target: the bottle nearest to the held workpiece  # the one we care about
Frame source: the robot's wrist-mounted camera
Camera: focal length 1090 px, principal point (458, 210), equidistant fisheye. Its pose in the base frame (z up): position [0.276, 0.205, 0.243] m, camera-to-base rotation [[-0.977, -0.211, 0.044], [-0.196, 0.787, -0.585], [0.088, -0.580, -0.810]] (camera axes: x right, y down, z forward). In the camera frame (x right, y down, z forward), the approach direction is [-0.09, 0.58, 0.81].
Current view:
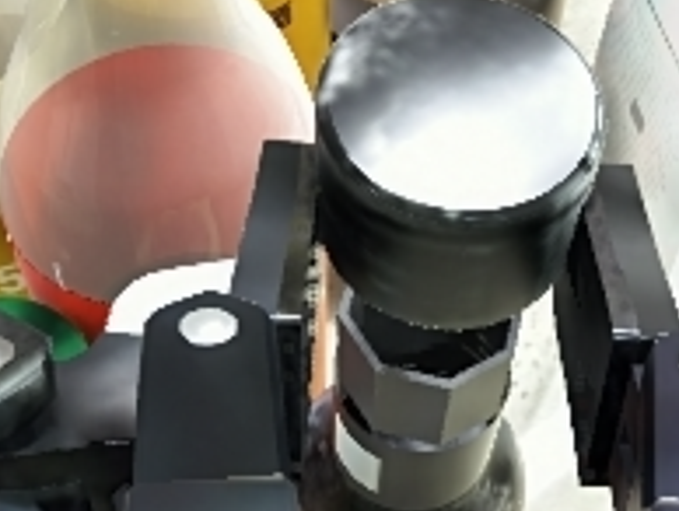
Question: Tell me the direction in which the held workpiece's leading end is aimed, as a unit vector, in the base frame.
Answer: [0.00, -0.06, -1.00]

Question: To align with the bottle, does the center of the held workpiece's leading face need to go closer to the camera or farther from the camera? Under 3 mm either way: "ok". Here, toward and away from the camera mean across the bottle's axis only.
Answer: ok

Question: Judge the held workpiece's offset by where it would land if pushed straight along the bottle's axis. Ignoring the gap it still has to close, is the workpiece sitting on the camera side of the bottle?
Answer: Yes

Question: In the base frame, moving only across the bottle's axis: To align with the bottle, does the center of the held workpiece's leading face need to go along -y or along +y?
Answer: -y

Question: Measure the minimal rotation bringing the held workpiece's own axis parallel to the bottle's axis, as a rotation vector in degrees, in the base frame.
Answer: [3, 0, 0]

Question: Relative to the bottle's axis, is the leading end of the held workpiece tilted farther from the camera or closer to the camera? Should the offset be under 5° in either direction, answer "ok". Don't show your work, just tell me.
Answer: ok

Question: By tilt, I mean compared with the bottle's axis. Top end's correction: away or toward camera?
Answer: away
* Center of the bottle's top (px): (434, 303)
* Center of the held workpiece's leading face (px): (445, 213)
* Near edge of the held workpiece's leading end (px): (429, 330)
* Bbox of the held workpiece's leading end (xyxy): [316, 109, 573, 330]
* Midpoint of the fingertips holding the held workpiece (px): (444, 213)
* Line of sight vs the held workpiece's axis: 32°
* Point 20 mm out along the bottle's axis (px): (444, 226)
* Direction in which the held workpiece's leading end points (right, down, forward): [-0.08, 0.53, 0.84]
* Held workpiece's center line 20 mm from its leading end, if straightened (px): (459, 111)
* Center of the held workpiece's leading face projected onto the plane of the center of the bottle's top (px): (432, 308)
